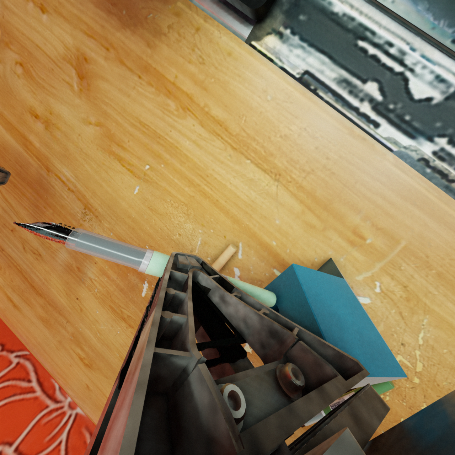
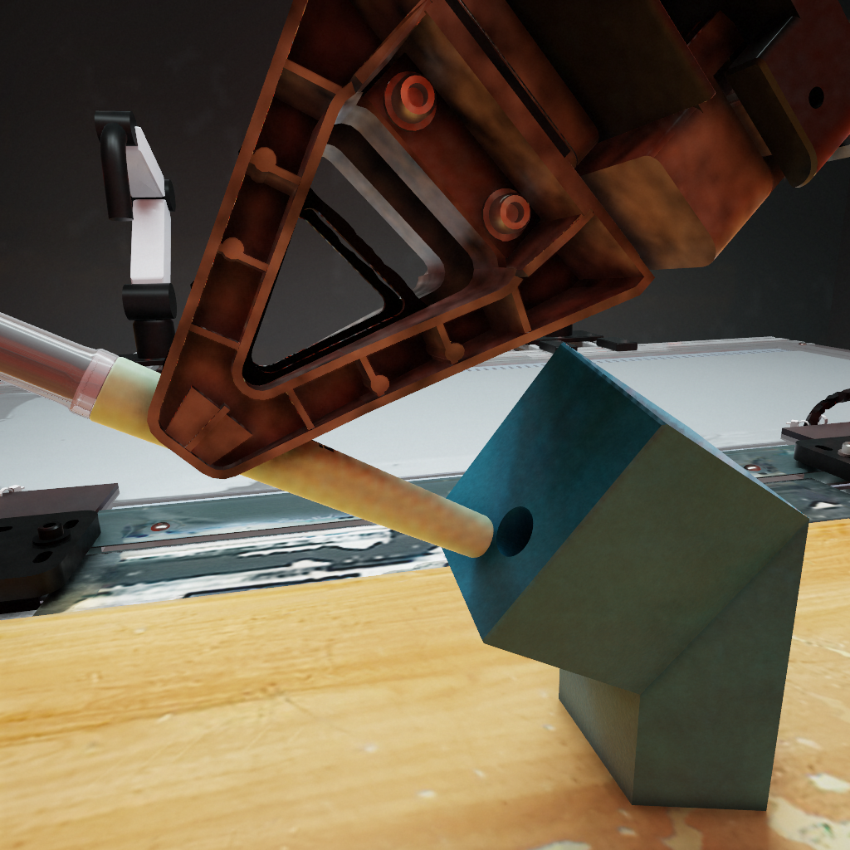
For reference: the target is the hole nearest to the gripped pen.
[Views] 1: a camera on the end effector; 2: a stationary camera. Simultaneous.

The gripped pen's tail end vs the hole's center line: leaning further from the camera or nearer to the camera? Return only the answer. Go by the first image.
nearer
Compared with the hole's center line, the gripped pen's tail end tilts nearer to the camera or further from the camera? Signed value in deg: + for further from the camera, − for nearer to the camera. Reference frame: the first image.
-2
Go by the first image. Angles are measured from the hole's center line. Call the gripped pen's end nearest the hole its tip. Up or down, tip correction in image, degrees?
Up 5°
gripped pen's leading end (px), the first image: [272, 299]
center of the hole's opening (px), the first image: [273, 312]
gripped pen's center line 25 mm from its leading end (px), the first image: [239, 289]
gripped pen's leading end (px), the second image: [482, 538]
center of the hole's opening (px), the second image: [514, 531]
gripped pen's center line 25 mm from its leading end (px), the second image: [381, 498]
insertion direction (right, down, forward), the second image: [0.79, 0.41, 0.46]
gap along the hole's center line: 2.1 mm
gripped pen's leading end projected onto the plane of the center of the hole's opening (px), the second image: [489, 541]
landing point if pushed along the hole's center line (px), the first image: [274, 300]
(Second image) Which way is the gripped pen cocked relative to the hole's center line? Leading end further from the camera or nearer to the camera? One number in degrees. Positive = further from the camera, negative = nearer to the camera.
-5
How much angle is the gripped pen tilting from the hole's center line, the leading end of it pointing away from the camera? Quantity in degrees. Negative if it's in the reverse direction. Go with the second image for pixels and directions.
-5
